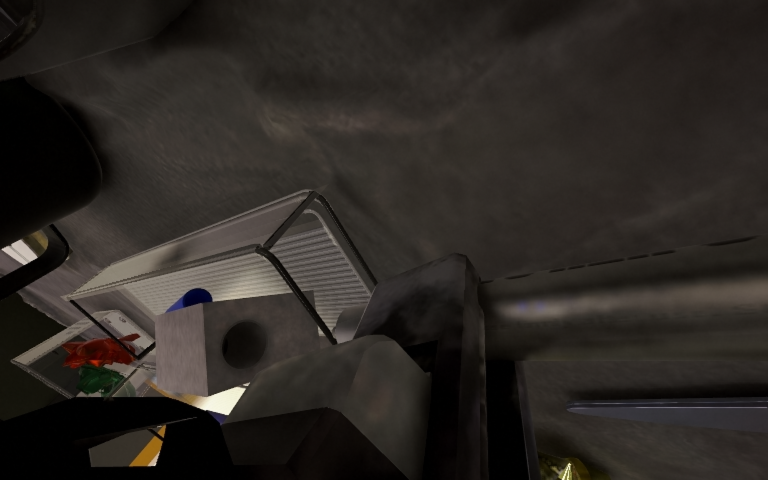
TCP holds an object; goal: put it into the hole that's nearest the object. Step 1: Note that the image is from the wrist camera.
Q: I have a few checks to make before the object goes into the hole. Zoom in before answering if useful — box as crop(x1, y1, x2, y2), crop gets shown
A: crop(180, 270, 380, 470)
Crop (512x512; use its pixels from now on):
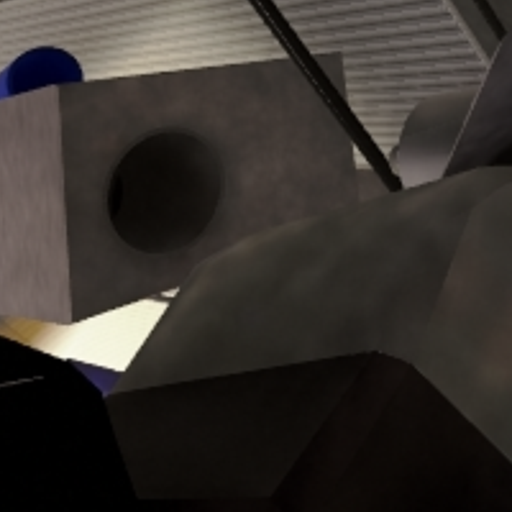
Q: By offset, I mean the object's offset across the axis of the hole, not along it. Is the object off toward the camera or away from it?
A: toward
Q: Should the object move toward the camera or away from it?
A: away
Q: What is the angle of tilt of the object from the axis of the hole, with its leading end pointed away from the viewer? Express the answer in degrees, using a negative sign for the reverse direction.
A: 3
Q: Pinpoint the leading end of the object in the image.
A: [394, 160]
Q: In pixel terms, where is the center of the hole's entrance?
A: [167, 191]
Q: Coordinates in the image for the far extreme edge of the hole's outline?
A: [220, 186]
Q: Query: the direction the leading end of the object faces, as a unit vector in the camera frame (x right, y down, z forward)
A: [-0.73, 0.25, 0.63]
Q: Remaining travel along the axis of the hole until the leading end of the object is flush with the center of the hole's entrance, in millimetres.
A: 50 mm
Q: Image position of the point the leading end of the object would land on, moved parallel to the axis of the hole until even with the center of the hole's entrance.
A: [163, 179]
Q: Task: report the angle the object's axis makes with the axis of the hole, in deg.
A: 3
